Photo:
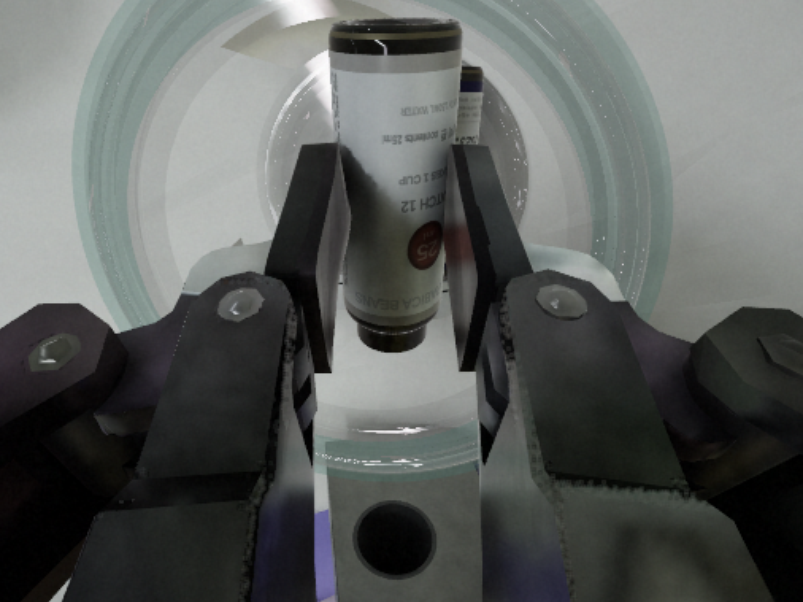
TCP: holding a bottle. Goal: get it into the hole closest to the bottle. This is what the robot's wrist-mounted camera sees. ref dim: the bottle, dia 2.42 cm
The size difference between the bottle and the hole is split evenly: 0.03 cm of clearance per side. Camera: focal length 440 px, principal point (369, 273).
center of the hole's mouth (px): (394, 536)
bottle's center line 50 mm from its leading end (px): (394, 136)
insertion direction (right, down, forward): [0.00, 0.92, 0.39]
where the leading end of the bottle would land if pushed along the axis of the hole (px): (388, 536)
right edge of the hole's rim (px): (432, 538)
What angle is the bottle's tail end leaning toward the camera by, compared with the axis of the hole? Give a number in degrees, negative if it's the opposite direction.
+10
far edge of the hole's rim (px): (395, 503)
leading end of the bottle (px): (391, 329)
